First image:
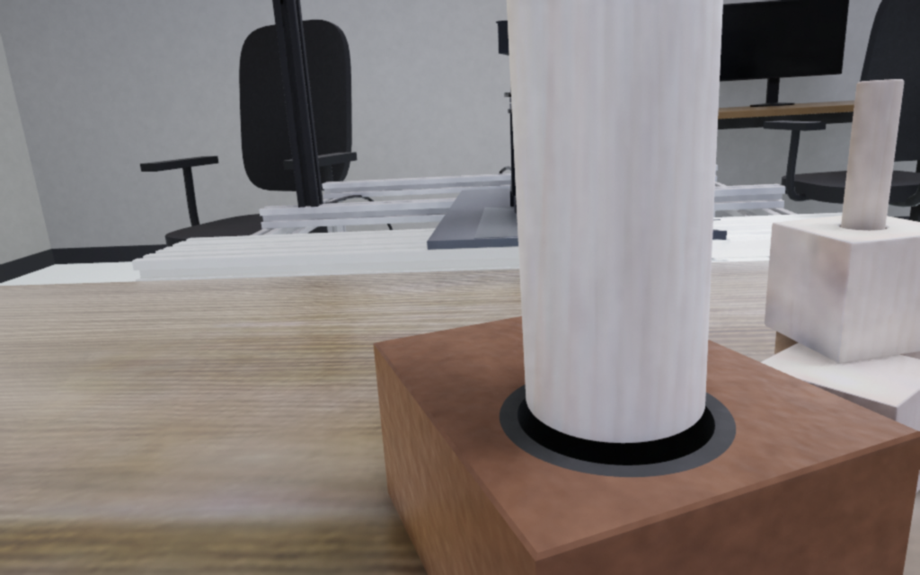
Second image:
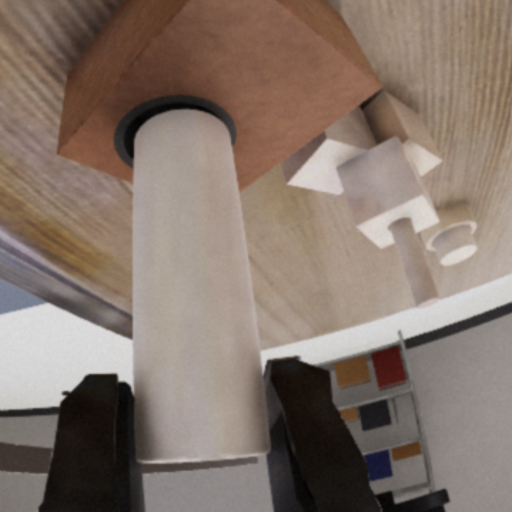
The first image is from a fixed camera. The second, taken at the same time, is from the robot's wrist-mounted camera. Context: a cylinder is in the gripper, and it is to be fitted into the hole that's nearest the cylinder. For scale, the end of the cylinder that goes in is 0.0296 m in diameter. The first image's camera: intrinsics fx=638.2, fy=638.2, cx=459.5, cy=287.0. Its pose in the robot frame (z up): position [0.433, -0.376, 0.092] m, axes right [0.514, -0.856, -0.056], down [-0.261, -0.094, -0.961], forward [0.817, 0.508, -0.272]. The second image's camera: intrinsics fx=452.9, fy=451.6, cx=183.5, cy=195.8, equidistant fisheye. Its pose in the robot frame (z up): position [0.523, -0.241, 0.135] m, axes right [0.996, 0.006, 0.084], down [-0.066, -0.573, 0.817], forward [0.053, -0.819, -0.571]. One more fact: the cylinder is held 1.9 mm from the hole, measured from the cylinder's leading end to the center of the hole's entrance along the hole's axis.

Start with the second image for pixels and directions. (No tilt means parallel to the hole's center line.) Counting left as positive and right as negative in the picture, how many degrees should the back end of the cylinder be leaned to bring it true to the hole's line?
-2°

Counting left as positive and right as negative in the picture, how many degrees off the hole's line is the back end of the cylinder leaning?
2°

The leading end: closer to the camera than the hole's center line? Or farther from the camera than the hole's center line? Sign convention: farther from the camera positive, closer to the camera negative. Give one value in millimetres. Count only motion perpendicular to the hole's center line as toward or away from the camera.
-0.6
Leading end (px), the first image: (612, 397)
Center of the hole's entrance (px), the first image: (612, 413)
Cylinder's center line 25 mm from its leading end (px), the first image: (612, 256)
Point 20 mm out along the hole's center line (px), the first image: (613, 300)
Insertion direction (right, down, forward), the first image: [0.06, 0.96, 0.27]
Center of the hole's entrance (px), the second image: (175, 140)
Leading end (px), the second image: (182, 143)
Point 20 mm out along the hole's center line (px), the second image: (180, 192)
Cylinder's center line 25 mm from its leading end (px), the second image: (187, 211)
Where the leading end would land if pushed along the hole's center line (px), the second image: (181, 138)
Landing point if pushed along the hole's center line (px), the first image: (612, 408)
